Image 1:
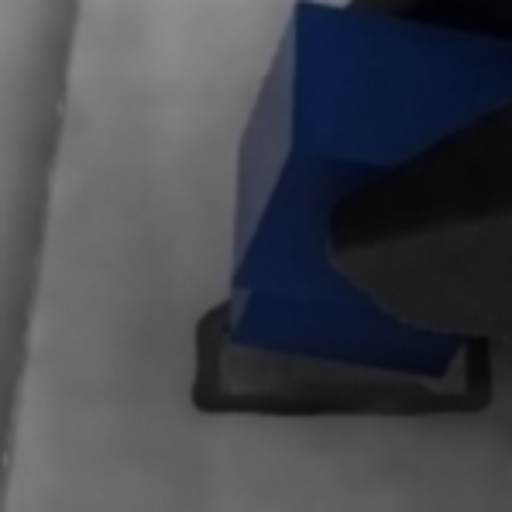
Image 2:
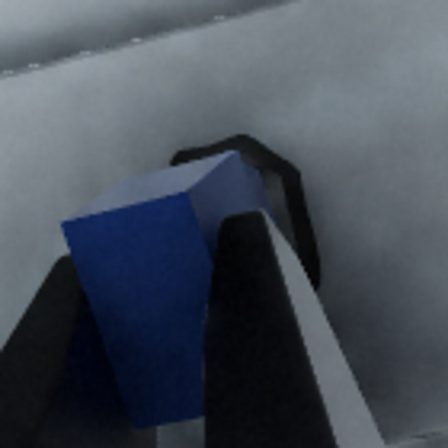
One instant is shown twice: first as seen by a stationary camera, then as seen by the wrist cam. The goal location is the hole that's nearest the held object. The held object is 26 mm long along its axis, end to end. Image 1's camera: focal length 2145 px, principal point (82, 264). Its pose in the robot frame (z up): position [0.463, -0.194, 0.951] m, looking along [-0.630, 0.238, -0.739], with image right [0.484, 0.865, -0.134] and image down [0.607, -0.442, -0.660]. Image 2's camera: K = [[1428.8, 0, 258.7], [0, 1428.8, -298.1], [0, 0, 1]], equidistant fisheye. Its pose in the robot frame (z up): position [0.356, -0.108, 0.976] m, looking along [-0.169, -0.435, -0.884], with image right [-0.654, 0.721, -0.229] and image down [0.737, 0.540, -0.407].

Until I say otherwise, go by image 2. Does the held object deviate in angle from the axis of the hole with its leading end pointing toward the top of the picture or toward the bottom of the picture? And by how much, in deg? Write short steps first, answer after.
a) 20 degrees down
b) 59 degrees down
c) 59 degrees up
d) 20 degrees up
Leading end at (240, 233)
20 mm back along its center line: (182, 292)
If it were straight, that would be at (187, 220)
The difference has a component of 71.4 px toward the bottom of the picture
At about 10.67 px/mm, that's 71.4 / 10.67 = 6.7 mm
Its tail end leans asin(6.7 / 20) = 20° that way, so its leading end points toward the top of the picture
=> d

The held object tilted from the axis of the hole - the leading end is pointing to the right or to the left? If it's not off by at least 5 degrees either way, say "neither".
neither

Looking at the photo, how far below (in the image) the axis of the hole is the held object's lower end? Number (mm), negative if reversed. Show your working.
Leading end at (240, 233), hole at (247, 237)
Gap along the axis ≈ 3.2 mm
Pushed straight in, it lands at (247, 235)
Its miss has a component of 2.5 px toward the top of the picture
Scale that way ≈ 9.16 px/mm
Offset = 2.5 / 9.16 = 0.3 mm
=> -0.3
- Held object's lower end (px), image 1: (336, 314)
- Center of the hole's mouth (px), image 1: (342, 342)
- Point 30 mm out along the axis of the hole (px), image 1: (322, 51)
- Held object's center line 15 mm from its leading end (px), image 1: (396, 200)
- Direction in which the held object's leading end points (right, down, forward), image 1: [-0.18, 0.54, 0.82]
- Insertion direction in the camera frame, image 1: [0.13, 0.66, 0.74]
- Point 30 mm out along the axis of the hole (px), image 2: (166, 218)
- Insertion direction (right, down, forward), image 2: [0.23, 0.41, 0.88]
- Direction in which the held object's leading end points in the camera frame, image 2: [0.25, 0.08, 0.96]
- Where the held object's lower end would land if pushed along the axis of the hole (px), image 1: (338, 341)
